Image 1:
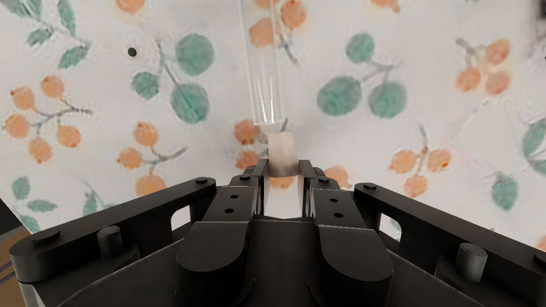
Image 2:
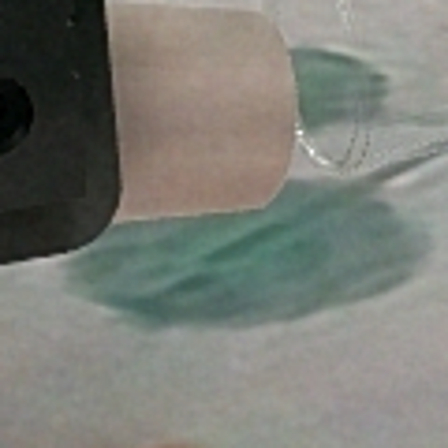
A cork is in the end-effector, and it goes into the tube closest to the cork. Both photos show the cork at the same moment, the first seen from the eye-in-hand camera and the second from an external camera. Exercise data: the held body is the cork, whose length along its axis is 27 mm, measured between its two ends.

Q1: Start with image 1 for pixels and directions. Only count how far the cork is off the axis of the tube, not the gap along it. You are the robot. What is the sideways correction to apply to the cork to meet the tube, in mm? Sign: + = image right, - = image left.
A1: -6.2 mm

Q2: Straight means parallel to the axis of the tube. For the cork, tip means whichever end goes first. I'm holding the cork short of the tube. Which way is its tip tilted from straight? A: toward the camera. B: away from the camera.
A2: B

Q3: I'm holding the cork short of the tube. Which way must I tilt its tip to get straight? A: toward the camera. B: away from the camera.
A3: A
